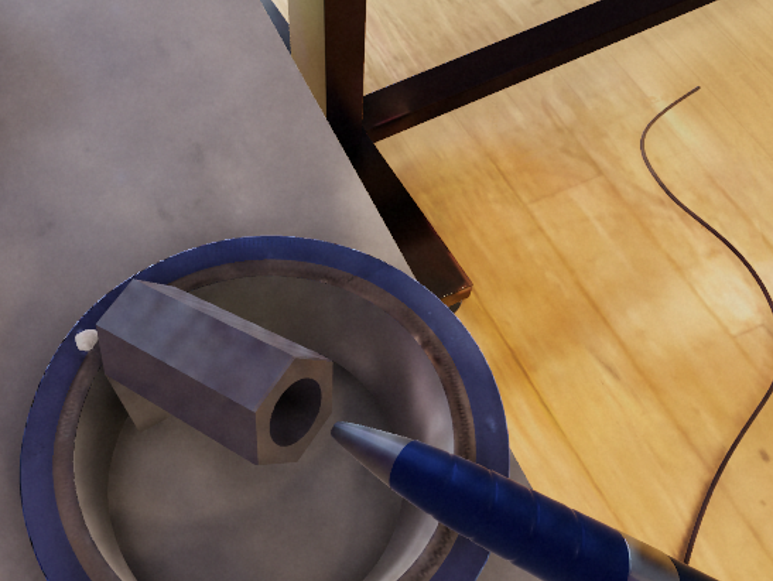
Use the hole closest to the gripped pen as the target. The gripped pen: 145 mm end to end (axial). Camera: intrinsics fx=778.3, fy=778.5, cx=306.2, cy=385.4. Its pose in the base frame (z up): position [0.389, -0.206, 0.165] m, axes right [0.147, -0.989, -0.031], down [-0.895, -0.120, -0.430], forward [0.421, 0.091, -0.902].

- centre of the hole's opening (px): [296, 412]
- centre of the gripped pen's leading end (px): [336, 429]
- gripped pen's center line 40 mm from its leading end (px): [560, 546]
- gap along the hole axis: 0.74 cm
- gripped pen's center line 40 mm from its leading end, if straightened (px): [560, 547]
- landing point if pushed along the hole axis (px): [302, 411]
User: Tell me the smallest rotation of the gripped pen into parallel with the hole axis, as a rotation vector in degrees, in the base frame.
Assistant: [0, 0, 0]
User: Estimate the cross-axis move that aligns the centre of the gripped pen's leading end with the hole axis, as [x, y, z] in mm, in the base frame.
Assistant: [-0.9, 0.9, 1.2]
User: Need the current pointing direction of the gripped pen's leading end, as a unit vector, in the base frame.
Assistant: [0.45, 0.84, -0.30]
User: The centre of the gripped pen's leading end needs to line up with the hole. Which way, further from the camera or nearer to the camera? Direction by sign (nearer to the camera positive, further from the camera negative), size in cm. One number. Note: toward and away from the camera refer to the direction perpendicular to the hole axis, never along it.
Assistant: +0.16
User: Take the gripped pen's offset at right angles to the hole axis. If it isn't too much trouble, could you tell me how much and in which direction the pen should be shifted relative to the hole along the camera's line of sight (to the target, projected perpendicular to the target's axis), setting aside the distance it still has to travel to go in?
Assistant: 1.6 mm toward the camera
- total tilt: 0°
